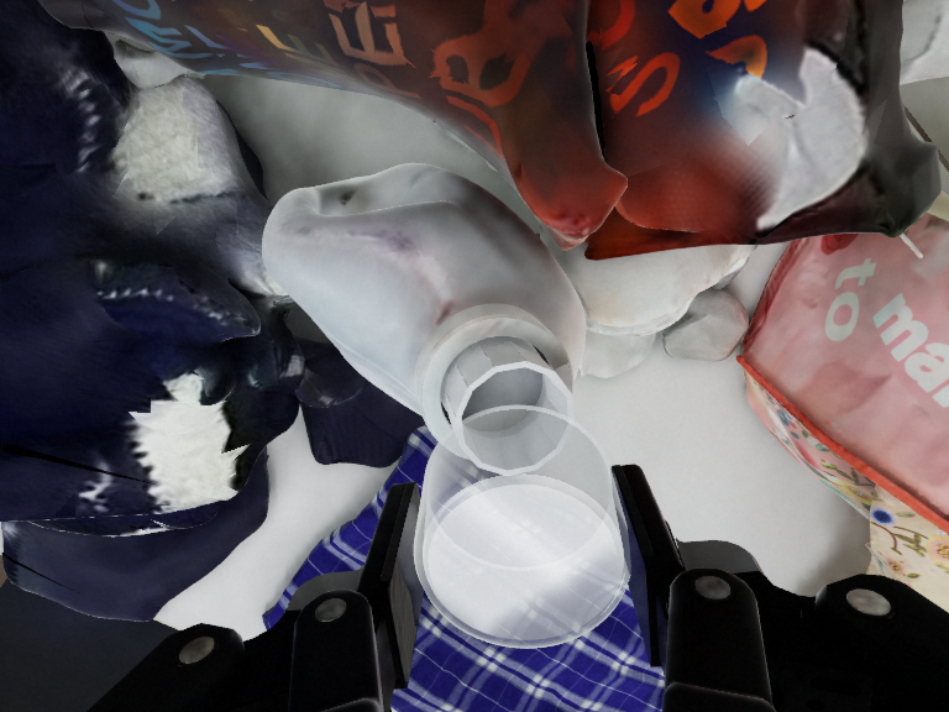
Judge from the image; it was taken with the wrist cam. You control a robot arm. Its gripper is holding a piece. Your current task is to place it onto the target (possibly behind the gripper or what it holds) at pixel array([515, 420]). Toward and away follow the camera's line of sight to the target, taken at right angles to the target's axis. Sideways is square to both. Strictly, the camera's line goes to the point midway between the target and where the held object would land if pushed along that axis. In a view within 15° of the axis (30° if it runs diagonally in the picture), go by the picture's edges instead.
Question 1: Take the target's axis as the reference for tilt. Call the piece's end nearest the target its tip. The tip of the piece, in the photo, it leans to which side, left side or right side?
right

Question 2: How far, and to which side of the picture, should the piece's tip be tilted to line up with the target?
13.0° to the left

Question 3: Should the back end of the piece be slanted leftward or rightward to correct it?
It should be slanted rightward.

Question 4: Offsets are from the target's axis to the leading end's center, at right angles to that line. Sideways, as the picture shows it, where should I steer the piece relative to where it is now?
Further right

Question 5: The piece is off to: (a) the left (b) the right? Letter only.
a

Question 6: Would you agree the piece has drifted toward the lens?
Yes

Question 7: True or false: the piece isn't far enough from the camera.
True
